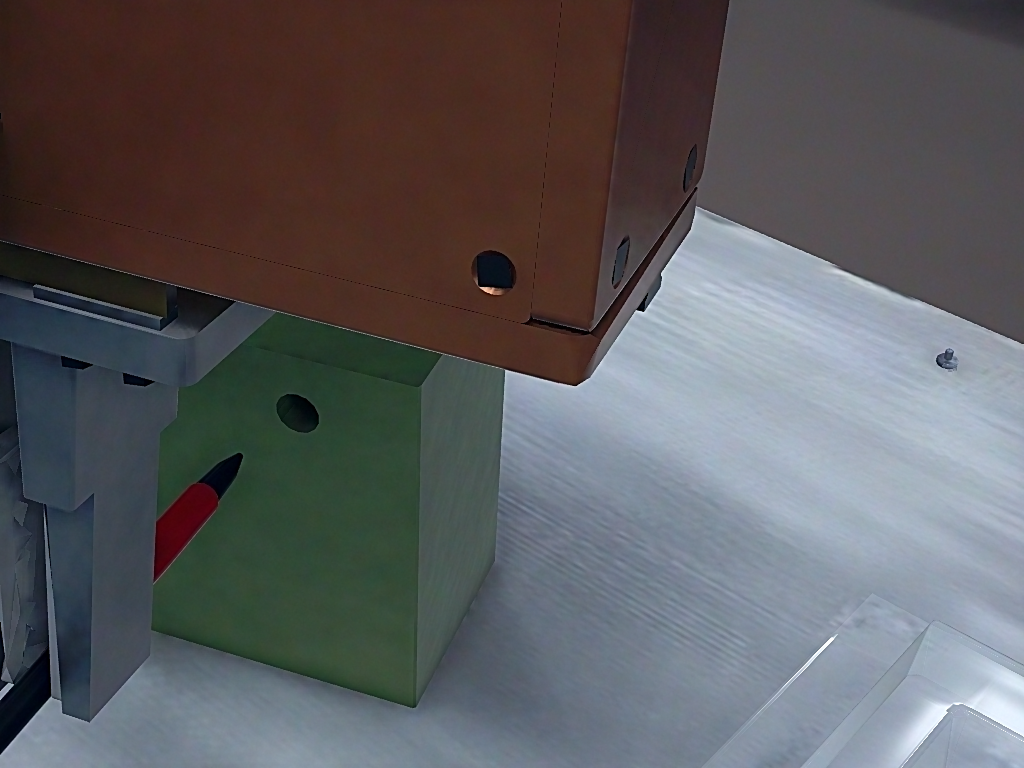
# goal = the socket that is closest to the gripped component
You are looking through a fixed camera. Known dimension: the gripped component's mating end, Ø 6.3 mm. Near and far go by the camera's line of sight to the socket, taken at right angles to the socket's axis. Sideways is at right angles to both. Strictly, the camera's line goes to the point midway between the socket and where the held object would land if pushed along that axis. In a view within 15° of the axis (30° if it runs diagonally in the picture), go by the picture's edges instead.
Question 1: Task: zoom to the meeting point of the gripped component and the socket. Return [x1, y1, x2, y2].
[100, 300, 380, 580]
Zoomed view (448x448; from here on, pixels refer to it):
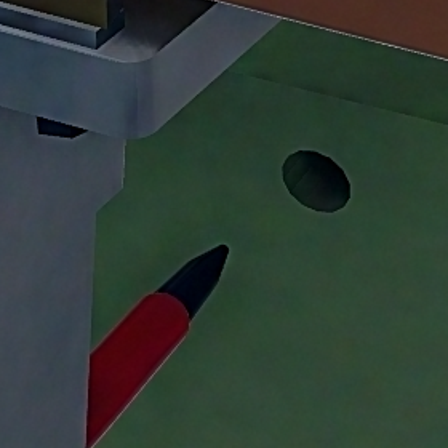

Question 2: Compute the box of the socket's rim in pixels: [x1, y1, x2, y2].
[282, 150, 349, 212]

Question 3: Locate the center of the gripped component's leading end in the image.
[224, 248]

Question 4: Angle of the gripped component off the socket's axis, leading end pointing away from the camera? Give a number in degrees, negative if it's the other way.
1

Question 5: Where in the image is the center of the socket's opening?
[316, 181]

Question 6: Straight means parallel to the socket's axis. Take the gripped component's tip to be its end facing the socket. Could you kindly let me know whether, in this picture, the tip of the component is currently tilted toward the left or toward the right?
The tip is tilted toward the right.

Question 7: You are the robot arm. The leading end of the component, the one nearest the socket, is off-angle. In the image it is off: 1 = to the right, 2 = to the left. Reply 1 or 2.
1

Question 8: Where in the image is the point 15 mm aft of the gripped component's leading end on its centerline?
[153, 329]

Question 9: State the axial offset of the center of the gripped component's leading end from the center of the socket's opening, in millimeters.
14 mm

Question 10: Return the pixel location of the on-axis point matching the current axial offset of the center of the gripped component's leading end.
[257, 256]
